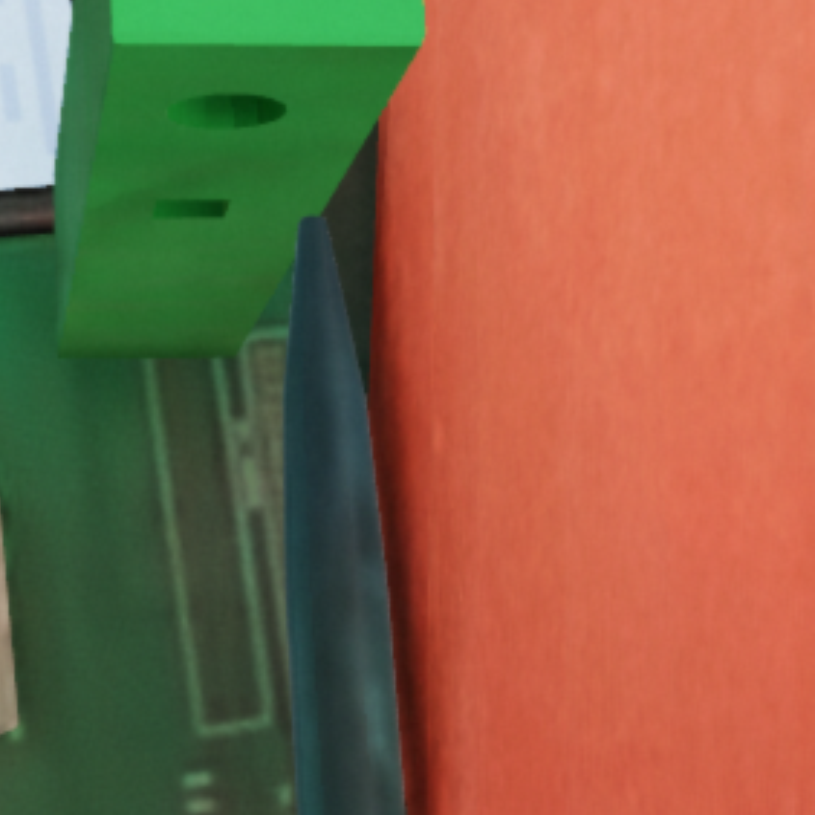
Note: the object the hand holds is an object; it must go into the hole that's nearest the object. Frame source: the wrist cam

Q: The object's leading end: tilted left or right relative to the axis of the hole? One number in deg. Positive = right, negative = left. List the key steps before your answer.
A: Leading end at (312, 217)
30 mm back along its center line: (341, 661)
If it were straight, that would be at (332, 667)
The difference has a component of 7.9 px right
At about 15.6 px/mm, that's 7.9 / 15.6 = 0.5 mm
Its rear end leans asin(0.5 / 30) = 1° that way, so its leading end points left
Answer: -1
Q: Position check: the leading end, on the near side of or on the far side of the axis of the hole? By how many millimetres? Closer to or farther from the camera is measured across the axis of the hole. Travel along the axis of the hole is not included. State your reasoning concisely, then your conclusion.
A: Leading end at (312, 217), hole at (226, 111)
Gap along the axis ≈ 6.9 mm
Pushed straight in, it lands at (307, 120)
Its miss has a component of 11.6 px to the far side
Scale that way ≈ 4.15 px/mm
Offset = 11.6 / 4.15 = 2.8 mm
Answer: 2.8 mm to the far side
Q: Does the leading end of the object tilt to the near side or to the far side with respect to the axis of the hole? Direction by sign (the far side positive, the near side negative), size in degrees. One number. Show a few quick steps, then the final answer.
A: If it were straight, the object would be seen about 76° from end-on
It's seen about 70° from end-on
Its rear end leans 76 - 70 = 6° to the near side, so its leading end points to the far side
Answer: 6
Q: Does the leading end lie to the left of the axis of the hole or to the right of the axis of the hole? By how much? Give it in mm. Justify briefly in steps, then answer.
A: Leading end at (312, 217), hole at (226, 111)
Gap along the axis ≈ 6.9 mm
Pushed straight in, it lands at (307, 120)
Its miss has a component of 81.0 px right
Scale that way ≈ 14.74 px/mm
Offset = 81.0 / 14.74 = 5.5 mm
Answer: 5.5 mm right
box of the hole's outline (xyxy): [164, 93, 287, 128]
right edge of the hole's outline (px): (288, 109)
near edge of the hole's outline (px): (224, 93)
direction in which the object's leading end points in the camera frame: [-0.08, -0.94, 0.33]
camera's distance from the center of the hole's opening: 15.0 cm
